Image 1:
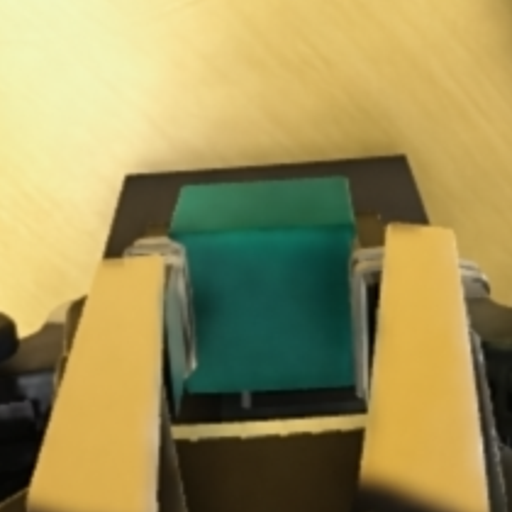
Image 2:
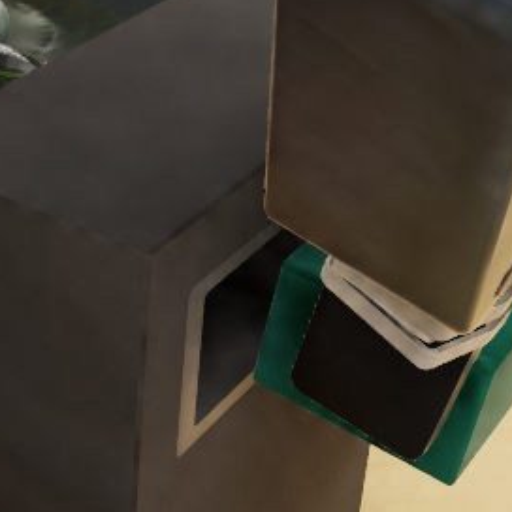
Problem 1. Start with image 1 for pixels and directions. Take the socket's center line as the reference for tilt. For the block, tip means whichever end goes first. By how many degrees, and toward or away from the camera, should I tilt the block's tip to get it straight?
7 degrees, away from the camera.
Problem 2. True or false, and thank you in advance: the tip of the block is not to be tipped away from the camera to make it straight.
False
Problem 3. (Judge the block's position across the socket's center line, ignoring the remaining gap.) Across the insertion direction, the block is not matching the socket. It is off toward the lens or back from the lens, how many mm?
Toward the lens, 2 mm.
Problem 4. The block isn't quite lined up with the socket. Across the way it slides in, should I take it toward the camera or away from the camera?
away
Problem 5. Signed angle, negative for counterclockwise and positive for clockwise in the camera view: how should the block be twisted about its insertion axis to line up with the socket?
-2°
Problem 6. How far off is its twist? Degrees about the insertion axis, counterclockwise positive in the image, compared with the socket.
-2
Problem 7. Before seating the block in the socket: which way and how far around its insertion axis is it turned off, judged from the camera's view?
clockwise 2°
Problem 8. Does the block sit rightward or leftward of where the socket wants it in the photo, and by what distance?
Leftward, 10 mm
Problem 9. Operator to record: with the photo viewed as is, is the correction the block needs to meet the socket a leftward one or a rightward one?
Rightward
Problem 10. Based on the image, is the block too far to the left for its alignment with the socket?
Yes
